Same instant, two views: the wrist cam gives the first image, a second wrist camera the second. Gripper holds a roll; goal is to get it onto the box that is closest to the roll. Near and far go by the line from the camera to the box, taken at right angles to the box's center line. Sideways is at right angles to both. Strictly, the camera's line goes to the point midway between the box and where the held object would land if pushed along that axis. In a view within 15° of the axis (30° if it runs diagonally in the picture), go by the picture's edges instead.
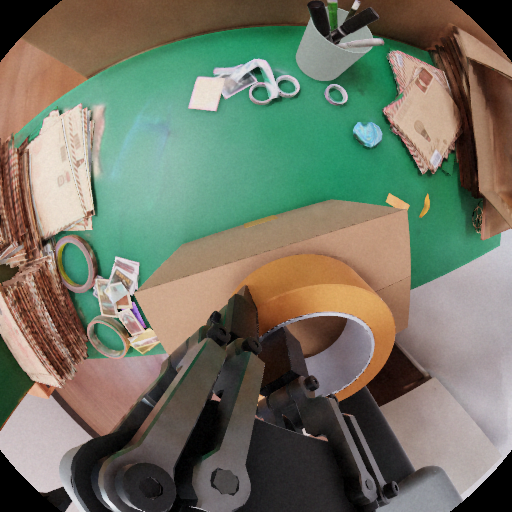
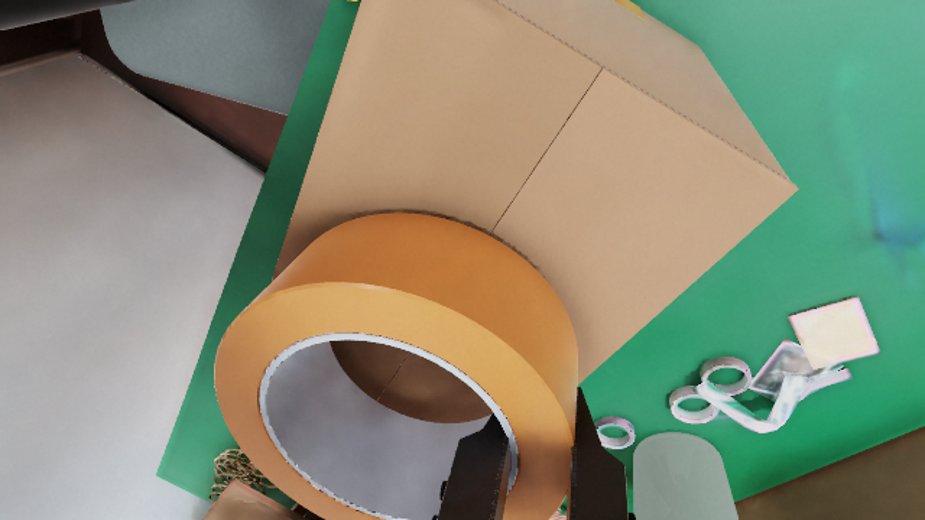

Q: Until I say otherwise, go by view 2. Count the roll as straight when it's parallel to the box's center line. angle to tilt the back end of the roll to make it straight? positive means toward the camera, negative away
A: -5°
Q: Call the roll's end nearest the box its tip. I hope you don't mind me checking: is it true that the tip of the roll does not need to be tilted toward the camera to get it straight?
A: No
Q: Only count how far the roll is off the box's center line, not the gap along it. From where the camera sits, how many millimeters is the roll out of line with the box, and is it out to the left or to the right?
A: 2 mm, to the right
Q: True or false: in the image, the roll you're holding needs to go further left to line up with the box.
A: True
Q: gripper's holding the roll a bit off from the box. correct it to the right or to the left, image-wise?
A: to the left
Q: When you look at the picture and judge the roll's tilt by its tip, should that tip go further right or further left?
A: The tip should go further left.
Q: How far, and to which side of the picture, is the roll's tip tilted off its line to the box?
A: 2° to the right
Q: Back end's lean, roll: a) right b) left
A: b
